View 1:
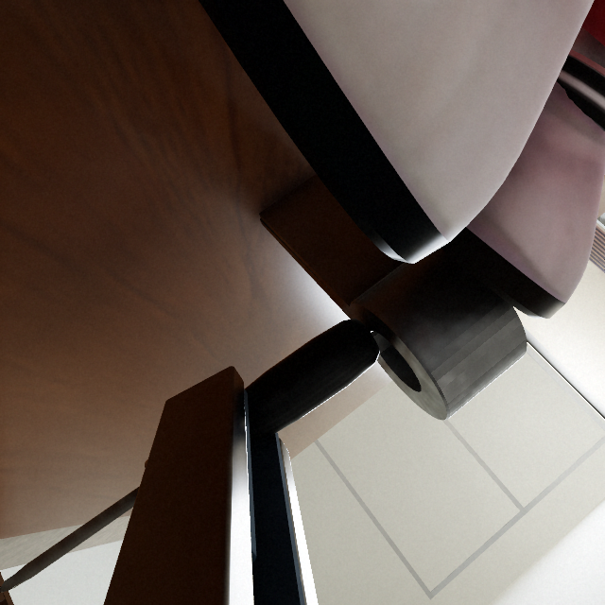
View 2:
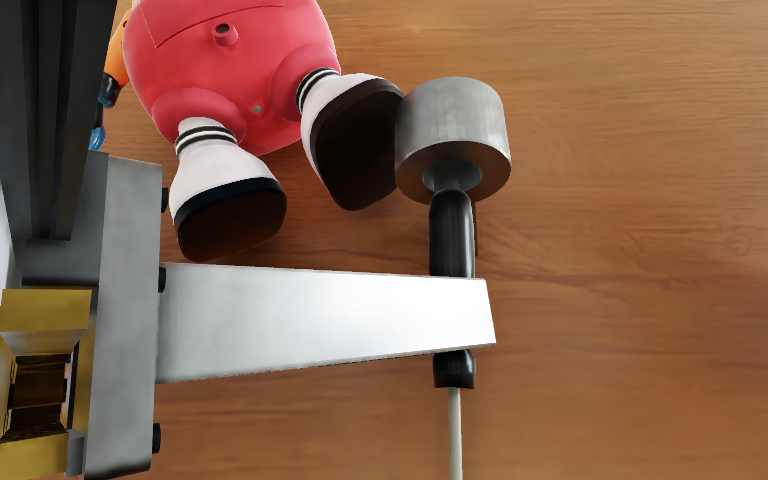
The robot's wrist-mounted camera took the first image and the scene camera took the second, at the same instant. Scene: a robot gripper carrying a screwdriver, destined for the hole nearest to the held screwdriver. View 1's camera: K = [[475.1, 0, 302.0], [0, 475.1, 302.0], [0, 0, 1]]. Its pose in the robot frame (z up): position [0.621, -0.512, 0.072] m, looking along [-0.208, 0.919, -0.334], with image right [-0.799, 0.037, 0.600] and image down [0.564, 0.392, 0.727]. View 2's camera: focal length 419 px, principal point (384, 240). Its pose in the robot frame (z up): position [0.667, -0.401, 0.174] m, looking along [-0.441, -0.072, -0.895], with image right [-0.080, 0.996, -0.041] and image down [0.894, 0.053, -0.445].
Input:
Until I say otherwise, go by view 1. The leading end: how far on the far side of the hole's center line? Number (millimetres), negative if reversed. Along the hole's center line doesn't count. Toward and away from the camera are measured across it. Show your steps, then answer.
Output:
View 1: leading end at (370, 334), hole at (394, 361)
View 2: leading end at (449, 193), hole at (452, 177)
Let g be the gap along the axis, d the offset away from view 1's camera, and s the offset downward in view 1
s ≈ -9.6 mm
In view 1 it looks 0.5 mm out along the axis: 0.98 g + 0.22 d + 0.01 s = 0.5
In view 2 it looks -1.3 mm across the axis (right is positive): 0.95 d + 0.31 s = -1.3
Solving: g = 0.2 mm, d = 1.8 mm
So: 1.8
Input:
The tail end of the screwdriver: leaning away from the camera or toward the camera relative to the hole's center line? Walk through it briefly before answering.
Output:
Leading end at (370, 334)
50 mm back along its center line: (213, 443)
If it were straight, that would be at (219, 451)
The difference has a component of 0.9 px toward the camera
At about 0.71 px/mm, that's 0.9 / 0.71 = 1.3 mm
Its tail end leans asin(1.3 / 50) = 1° that way, so its leading end points away from the camera
So: Toward
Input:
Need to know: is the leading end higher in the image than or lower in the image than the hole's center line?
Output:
Higher
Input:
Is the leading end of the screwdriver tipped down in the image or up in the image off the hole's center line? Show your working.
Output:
Leading end at (370, 334)
50 mm back along its center line: (213, 443)
If it were straight, that would be at (219, 451)
The difference has a component of 9.5 px up in the image
At about 3.95 px/mm, that's 9.5 / 3.95 = 2.4 mm
Its tail end leans asin(2.4 / 50) = 3° that way, so its leading end points down in the image
So: Down
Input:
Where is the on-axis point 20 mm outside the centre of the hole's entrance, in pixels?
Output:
(335, 408)
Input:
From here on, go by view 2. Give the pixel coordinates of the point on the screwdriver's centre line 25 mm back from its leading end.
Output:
(451, 259)
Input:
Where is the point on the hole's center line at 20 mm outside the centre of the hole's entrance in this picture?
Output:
(456, 230)
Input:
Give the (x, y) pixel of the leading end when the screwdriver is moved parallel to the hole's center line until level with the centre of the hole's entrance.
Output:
(449, 193)
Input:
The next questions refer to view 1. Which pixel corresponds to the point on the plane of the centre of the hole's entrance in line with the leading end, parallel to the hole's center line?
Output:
(370, 333)
